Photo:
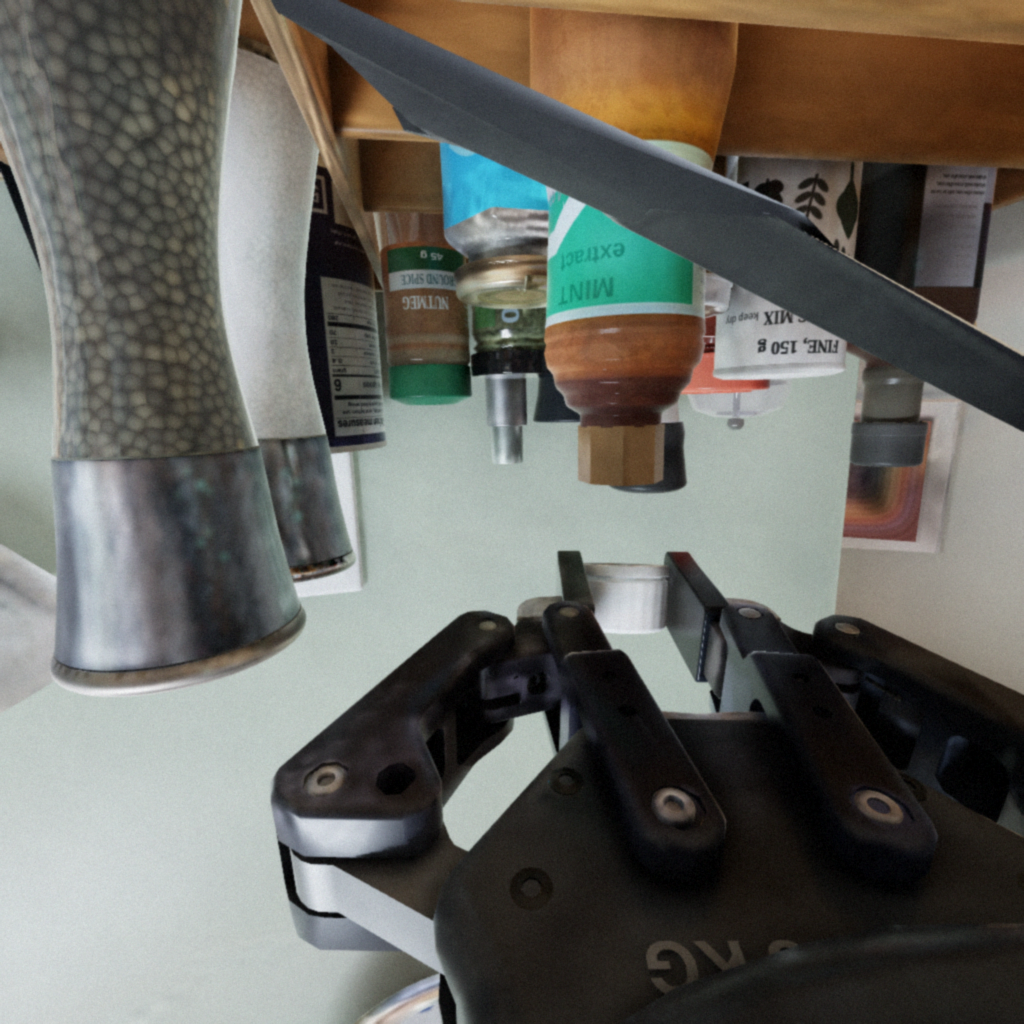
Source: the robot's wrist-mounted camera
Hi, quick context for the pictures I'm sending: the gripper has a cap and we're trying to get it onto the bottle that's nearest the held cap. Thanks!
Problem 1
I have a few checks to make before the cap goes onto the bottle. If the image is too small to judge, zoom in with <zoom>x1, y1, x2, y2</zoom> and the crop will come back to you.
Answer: <zoom>470, 440, 710, 680</zoom>
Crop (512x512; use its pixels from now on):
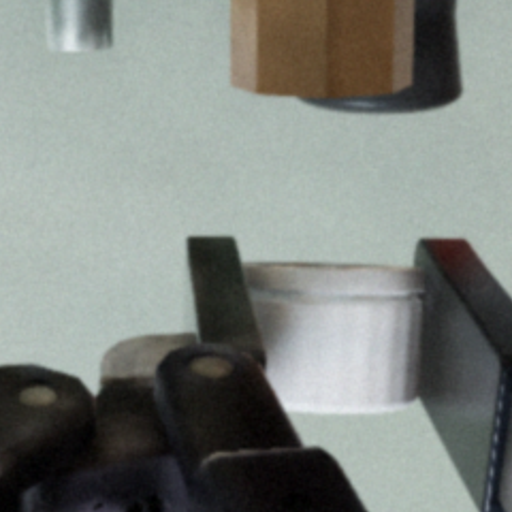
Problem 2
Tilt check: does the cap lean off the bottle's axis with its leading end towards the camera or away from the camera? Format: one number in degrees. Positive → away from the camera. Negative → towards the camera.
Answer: 15
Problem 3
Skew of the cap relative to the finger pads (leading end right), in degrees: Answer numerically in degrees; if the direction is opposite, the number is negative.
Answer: 0
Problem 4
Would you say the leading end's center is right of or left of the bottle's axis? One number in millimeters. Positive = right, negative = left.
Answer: 0.1
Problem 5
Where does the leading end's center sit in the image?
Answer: (319, 265)
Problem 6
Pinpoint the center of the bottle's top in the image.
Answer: (320, 85)
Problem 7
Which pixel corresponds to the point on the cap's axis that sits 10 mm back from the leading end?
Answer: (318, 334)
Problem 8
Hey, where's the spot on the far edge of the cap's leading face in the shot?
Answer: (319, 262)
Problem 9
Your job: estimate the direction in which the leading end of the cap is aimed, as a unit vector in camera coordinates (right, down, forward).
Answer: [0.02, -1.00, 0.07]
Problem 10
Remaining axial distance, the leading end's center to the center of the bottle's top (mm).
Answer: 26.6 mm
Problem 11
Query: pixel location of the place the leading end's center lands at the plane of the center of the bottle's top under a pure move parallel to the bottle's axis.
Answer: (321, 83)
